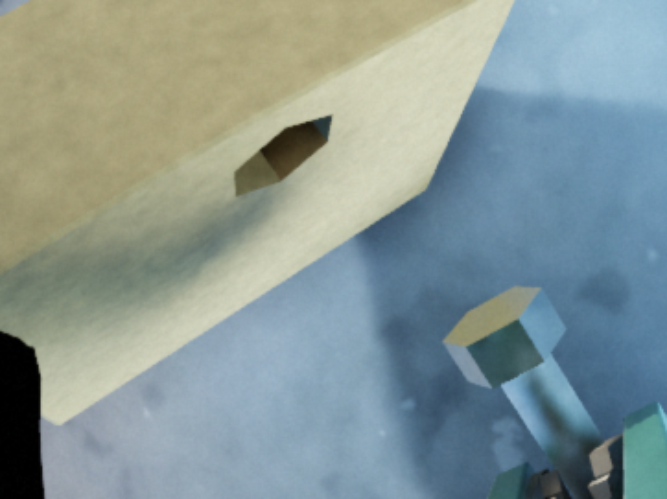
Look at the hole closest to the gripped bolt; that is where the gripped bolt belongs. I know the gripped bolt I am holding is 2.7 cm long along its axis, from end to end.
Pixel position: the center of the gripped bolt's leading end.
[491, 315]
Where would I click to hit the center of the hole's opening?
[283, 156]
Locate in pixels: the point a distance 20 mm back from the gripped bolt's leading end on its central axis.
[587, 467]
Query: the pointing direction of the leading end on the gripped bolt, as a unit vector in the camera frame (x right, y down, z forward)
[-0.50, -0.85, -0.15]
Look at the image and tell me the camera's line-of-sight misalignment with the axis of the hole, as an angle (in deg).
71 degrees
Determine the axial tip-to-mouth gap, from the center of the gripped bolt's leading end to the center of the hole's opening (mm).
25.7 mm
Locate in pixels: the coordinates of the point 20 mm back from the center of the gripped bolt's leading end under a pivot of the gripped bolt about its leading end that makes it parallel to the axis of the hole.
[618, 474]
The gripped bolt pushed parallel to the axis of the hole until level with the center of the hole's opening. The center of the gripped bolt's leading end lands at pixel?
[339, 114]
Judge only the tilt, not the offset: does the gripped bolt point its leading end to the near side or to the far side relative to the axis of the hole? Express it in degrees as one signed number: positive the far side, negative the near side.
-21
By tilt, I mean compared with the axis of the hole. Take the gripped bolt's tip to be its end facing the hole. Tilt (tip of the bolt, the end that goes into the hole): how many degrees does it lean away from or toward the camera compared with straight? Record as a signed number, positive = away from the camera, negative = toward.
-21°
